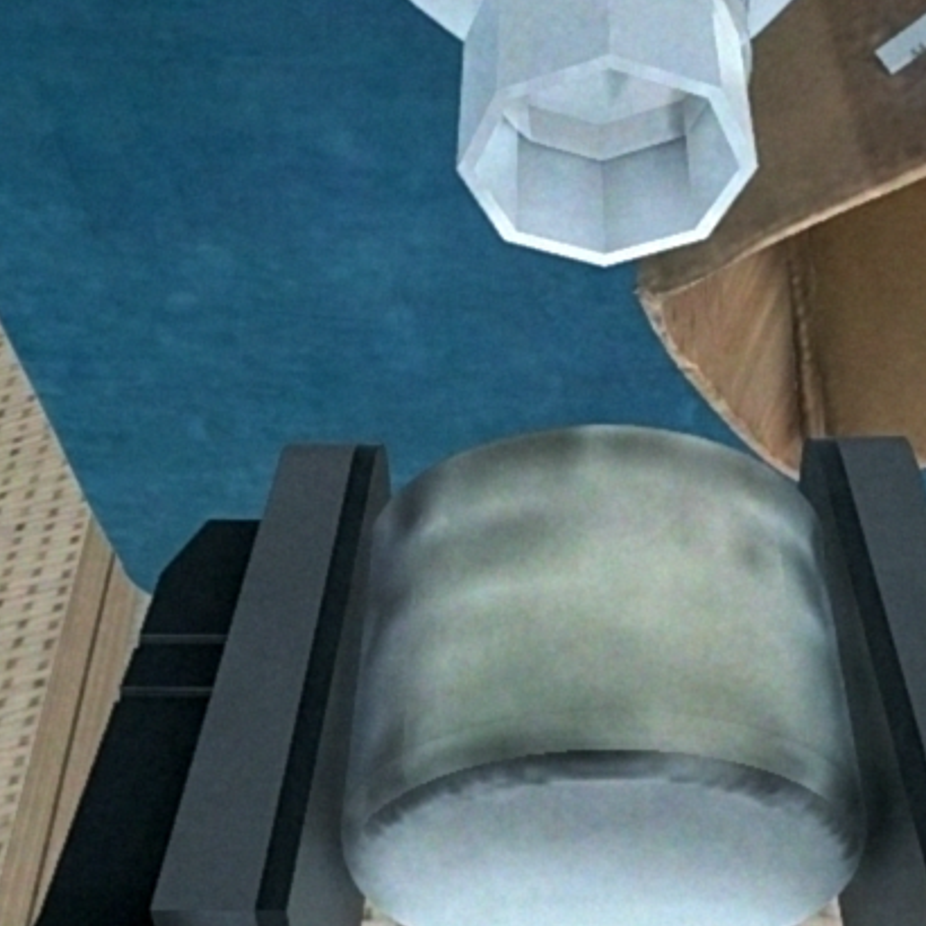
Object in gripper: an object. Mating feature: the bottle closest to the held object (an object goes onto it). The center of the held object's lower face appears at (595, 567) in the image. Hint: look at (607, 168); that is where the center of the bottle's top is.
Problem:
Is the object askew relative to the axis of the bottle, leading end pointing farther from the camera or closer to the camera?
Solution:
Farther
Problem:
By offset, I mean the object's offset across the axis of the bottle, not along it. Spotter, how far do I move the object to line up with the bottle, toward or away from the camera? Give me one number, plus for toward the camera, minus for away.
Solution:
+1 mm
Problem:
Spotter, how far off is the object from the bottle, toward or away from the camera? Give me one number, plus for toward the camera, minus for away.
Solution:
-1 mm
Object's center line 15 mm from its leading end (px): (601, 775)
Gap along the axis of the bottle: 3.8 cm
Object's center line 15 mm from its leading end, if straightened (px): (602, 783)
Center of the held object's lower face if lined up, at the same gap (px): (625, 555)
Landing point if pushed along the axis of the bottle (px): (584, 181)
